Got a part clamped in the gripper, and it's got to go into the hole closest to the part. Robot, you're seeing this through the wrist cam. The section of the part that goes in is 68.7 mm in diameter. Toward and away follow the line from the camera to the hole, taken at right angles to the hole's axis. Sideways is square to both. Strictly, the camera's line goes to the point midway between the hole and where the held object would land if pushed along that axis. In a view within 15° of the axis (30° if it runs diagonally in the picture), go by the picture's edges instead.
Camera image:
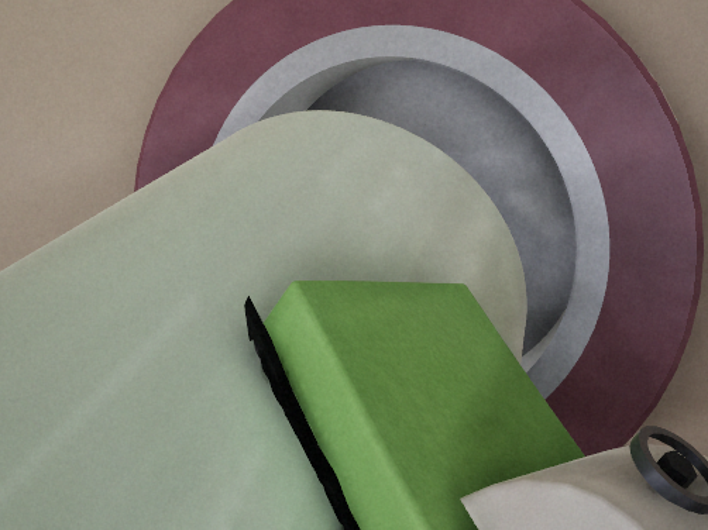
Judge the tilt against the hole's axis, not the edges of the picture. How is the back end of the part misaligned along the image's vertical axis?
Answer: Tilted down
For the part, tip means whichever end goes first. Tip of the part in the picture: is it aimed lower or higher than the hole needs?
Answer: higher
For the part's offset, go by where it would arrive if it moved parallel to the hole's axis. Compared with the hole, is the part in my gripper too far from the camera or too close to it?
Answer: It's too far from the camera.
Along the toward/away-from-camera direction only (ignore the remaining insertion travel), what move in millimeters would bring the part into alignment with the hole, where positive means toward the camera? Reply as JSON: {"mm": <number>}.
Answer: {"mm": 4.2}
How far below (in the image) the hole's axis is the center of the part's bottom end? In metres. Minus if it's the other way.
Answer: +0.0019
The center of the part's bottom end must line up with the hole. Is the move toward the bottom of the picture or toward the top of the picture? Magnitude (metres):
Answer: 0.0019 m up
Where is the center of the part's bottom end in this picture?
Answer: [344, 281]
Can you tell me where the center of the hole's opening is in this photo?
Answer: [387, 242]
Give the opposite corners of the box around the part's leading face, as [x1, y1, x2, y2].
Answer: [180, 109, 525, 430]
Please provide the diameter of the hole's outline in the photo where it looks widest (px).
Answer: 369
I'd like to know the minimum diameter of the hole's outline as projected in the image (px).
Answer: 346
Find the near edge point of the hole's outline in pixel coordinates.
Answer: [546, 145]
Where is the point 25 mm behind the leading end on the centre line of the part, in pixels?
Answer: [294, 358]
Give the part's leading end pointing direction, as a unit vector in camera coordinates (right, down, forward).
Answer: [0.28, -0.39, 0.88]
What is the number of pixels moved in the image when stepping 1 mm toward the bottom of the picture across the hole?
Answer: 5.0
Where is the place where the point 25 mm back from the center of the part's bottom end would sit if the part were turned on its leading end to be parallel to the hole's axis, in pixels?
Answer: [288, 316]
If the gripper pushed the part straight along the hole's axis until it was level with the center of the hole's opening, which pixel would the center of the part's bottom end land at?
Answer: [376, 261]
